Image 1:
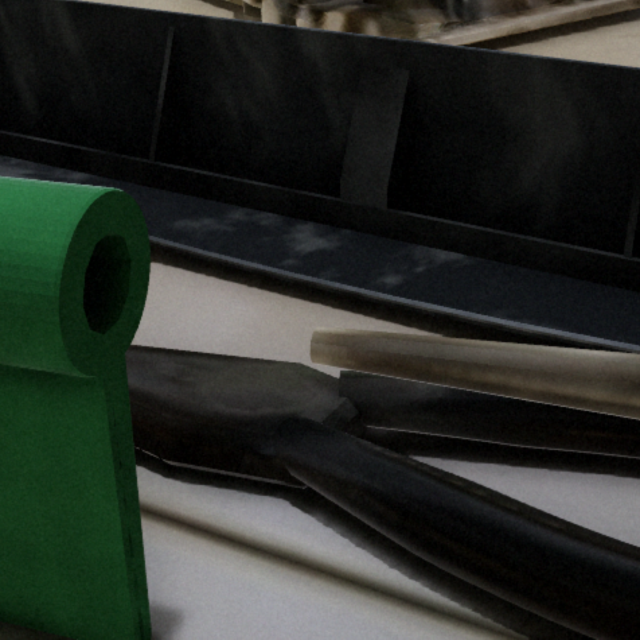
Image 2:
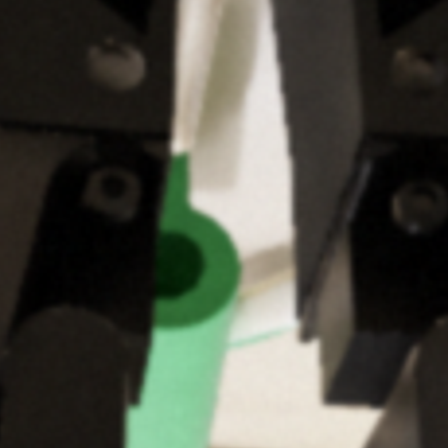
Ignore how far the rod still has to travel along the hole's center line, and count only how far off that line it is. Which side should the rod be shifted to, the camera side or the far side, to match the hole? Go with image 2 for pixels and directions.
The camera side, 4.2 mm.
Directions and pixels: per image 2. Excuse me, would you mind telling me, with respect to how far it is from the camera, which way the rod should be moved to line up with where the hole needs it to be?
Nearer the camera
